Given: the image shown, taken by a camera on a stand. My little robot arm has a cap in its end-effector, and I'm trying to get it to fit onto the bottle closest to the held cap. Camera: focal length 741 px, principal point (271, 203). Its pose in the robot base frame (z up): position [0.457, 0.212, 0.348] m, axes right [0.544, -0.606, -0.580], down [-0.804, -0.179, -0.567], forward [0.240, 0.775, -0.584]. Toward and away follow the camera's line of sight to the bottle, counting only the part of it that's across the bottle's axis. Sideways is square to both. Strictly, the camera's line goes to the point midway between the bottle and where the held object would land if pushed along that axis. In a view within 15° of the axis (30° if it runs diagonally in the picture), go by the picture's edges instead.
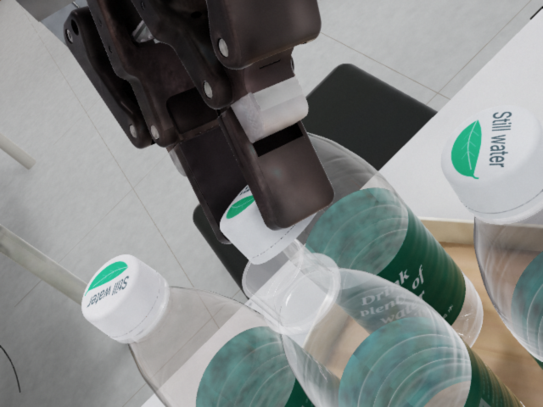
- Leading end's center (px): (287, 226)
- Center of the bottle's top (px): (271, 267)
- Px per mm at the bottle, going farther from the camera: 1.9
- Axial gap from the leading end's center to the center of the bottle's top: 11.0 mm
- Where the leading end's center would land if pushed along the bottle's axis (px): (306, 244)

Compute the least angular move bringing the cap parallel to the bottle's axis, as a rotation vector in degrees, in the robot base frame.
[22, -6, 0]

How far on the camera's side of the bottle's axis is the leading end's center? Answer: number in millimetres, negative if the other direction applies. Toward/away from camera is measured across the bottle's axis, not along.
5.5

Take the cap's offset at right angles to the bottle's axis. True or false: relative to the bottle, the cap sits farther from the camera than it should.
False

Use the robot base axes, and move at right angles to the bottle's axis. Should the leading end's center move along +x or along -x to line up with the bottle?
-x

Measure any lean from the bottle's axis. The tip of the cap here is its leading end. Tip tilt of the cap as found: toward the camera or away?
As found, the tip is tilted 23° toward the camera.

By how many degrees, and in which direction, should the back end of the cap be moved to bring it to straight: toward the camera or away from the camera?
23°, toward the camera

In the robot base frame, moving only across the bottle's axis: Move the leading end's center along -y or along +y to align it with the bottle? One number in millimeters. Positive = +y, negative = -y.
8.7

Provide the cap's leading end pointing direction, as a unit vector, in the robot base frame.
[-0.11, -0.37, -0.92]
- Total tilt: 23°
